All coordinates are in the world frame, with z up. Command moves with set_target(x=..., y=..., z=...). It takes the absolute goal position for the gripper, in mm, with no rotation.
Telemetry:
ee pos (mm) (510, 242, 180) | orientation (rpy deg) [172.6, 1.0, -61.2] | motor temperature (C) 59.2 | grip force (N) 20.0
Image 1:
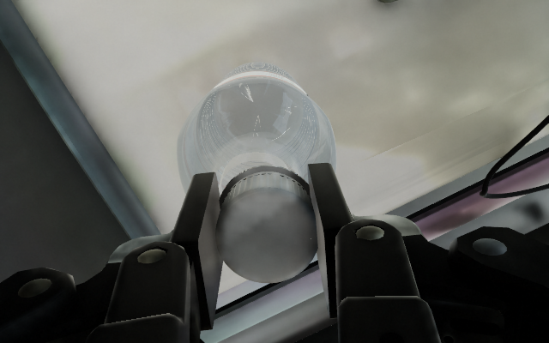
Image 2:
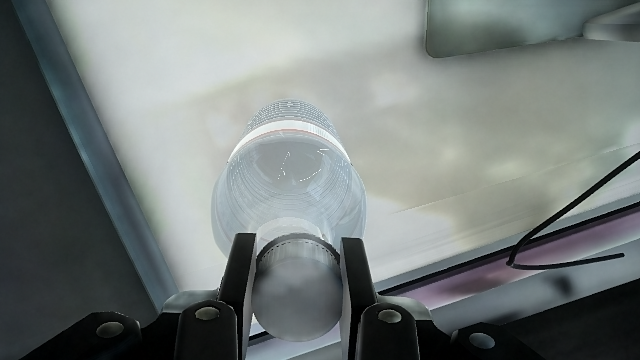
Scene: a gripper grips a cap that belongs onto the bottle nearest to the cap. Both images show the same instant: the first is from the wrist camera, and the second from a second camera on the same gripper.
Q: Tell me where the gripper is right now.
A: (510, 242, 180)
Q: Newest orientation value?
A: [172.6, 1.0, -61.2]
